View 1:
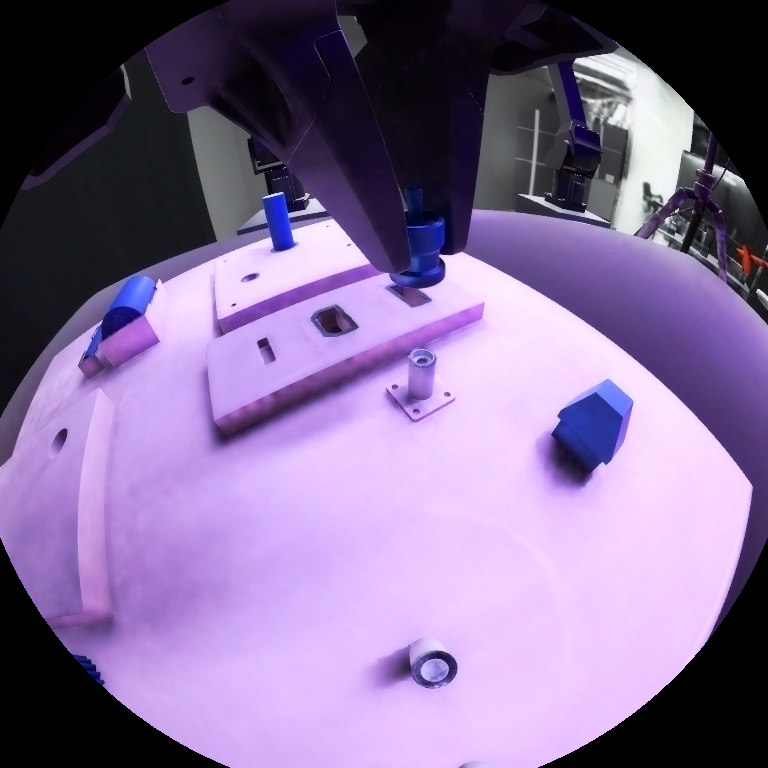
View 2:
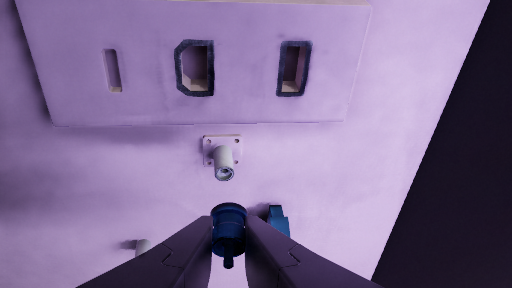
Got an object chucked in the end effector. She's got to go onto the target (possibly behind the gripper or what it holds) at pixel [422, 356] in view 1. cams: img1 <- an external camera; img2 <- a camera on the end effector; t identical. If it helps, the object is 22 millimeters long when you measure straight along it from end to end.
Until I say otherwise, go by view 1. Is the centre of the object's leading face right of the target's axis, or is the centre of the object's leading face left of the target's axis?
Left
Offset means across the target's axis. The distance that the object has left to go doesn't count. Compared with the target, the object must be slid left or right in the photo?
Right
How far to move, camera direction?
2.7 mm toward the camera.
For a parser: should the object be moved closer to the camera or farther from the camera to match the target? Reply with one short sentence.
It should be moved closer to the camera.
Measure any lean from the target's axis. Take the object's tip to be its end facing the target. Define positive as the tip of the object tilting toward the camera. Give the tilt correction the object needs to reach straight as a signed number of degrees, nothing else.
5
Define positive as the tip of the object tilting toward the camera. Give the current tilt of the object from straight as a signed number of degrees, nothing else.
-5
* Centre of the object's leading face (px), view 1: (417, 274)
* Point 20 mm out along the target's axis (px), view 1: (424, 296)
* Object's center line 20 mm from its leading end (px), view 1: (414, 196)
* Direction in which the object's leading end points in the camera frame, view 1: [0.10, 0.61, 0.79]
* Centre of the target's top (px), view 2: (224, 174)
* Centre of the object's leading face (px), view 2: (229, 213)
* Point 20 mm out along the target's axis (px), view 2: (227, 209)
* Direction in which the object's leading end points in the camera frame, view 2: [-0.04, -0.66, 0.75]
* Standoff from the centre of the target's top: 24.8 mm
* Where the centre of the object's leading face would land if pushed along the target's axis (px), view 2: (224, 168)
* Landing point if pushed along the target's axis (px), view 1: (416, 350)
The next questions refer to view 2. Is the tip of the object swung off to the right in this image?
Yes.
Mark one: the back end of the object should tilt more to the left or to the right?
right
